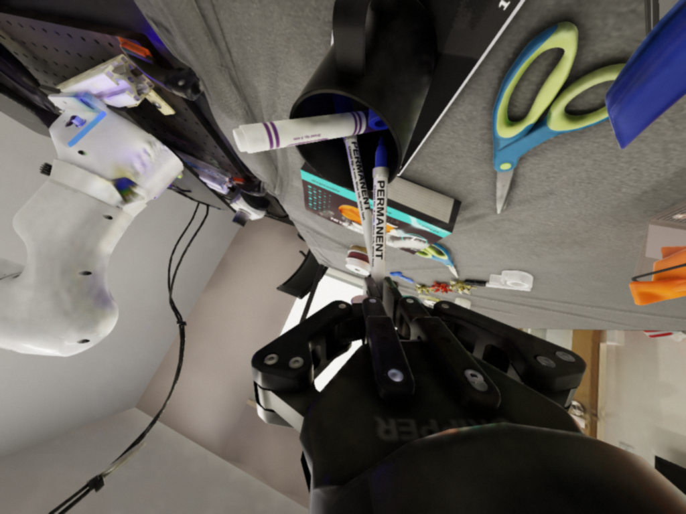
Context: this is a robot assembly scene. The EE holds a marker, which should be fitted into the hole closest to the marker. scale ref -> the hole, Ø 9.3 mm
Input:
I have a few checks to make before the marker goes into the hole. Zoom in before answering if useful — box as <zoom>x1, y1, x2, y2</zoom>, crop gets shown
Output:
<zoom>320, 90, 420, 190</zoom>
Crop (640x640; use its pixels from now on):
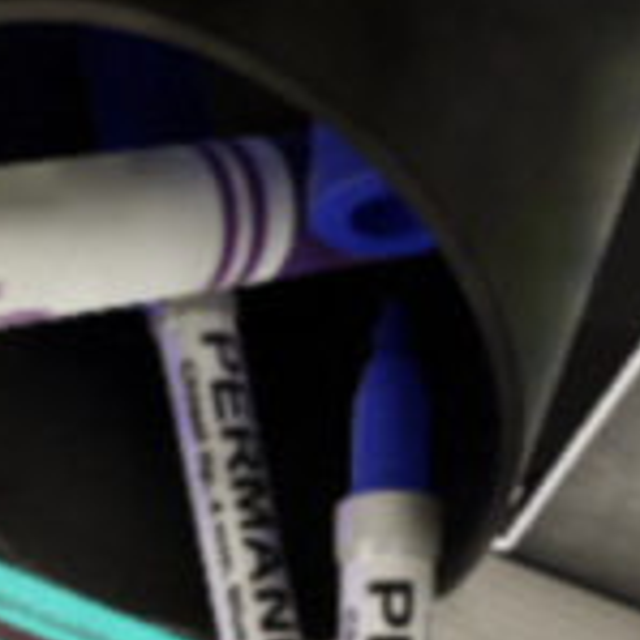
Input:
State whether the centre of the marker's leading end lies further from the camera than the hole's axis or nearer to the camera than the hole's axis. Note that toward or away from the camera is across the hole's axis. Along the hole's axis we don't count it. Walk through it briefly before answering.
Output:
Leading end at (393, 302), hole at (393, 217)
Gap along the axis ≈ 7.8 mm
Pushed straight in, it lands at (395, 231)
Its miss has a component of 14.1 px further from the camera
Scale that way ≈ 4.44 px/mm
Offset = 14.1 / 4.44 = 3.2 mm
Final answer: Further
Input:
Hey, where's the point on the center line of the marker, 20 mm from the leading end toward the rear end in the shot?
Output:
(388, 481)
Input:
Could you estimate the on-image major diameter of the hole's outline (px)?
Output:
86
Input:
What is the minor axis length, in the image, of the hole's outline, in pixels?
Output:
42
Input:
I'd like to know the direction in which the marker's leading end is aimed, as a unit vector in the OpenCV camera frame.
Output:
[0.01, -1.00, -0.10]
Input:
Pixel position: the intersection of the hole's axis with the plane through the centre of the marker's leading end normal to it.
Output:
(391, 290)
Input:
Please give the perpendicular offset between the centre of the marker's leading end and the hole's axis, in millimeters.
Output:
3.2
